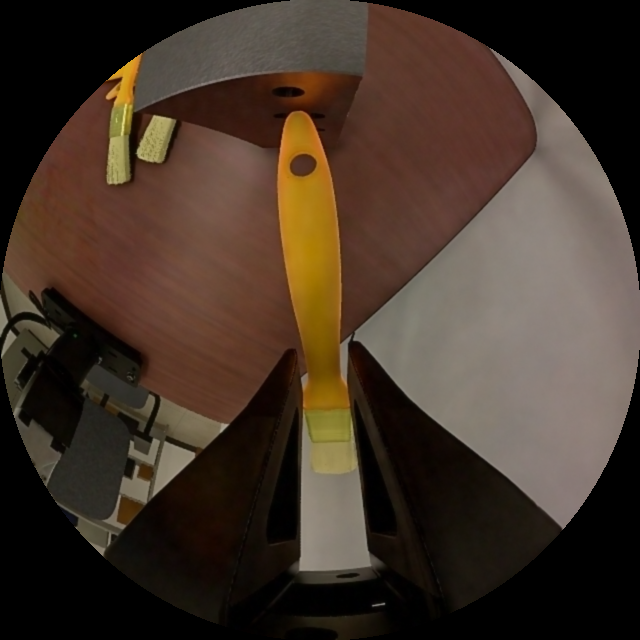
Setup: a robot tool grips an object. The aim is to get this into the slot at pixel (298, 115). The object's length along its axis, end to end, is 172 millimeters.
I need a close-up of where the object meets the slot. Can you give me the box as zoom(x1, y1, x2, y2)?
zoom(140, 70, 430, 360)
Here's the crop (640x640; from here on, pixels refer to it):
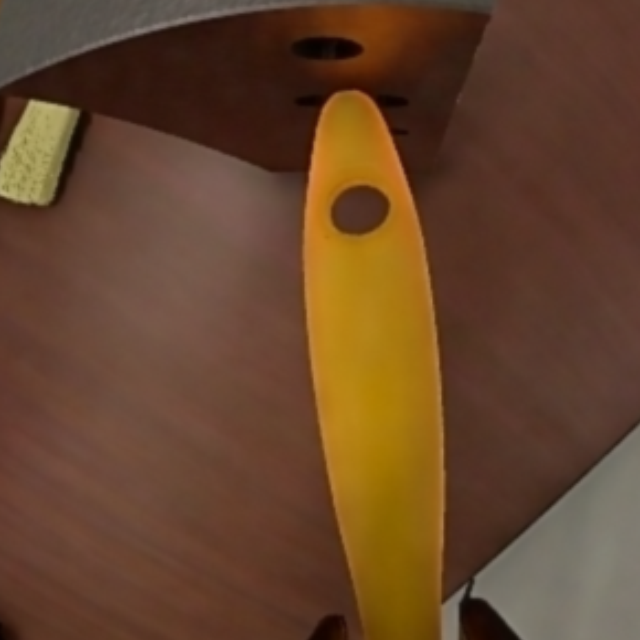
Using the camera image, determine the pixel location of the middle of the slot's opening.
(350, 100)
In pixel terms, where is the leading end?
(347, 92)
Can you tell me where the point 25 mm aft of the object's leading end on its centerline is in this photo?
(365, 266)
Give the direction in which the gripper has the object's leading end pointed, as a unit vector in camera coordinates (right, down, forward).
[-0.09, -0.88, -0.46]
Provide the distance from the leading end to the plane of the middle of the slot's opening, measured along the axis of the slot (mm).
1.8
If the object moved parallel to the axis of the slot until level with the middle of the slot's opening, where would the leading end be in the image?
(348, 80)
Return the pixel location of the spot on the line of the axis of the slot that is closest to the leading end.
(349, 111)
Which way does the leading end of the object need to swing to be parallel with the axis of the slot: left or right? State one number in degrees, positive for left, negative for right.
-8
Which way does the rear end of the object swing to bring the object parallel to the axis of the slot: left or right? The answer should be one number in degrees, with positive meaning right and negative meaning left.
-8
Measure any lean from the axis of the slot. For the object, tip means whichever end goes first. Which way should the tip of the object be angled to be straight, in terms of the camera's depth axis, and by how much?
Toward the camera, 10°
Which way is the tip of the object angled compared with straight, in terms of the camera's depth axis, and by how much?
Away from the camera, 10°
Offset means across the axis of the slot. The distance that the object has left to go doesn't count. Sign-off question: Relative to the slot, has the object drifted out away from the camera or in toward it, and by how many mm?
In toward the camera, 10.5 mm
